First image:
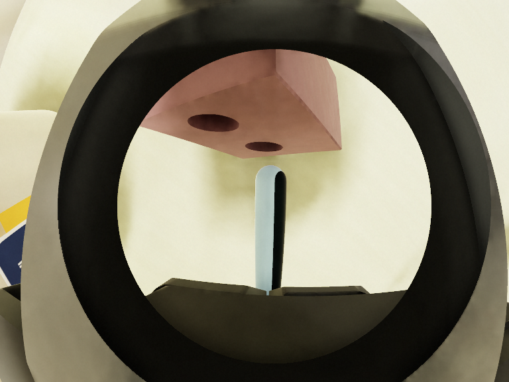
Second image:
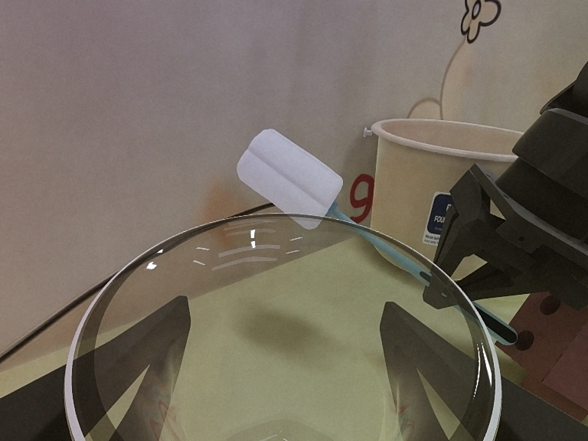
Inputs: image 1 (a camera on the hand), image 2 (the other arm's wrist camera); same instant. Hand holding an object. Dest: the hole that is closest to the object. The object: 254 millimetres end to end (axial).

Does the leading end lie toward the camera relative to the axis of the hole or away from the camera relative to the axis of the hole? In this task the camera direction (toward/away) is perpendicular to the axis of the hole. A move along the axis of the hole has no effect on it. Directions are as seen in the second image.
toward

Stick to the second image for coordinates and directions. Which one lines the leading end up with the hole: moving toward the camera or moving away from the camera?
away

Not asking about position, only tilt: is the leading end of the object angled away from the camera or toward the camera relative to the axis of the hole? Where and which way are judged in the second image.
away

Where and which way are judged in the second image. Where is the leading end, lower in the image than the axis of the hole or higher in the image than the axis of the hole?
lower
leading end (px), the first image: [271, 165]
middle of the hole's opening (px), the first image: [264, 147]
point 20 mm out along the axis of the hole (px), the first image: [263, 192]
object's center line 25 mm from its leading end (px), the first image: [269, 221]
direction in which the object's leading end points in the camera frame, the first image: [0.04, -0.99, 0.15]
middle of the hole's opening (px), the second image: [524, 340]
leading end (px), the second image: [513, 340]
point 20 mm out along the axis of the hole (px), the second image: [502, 327]
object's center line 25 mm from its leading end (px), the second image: [488, 322]
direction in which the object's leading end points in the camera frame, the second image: [0.81, 0.58, 0.00]
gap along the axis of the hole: 7.8 mm
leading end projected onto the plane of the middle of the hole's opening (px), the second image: [522, 345]
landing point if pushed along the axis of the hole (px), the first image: [271, 148]
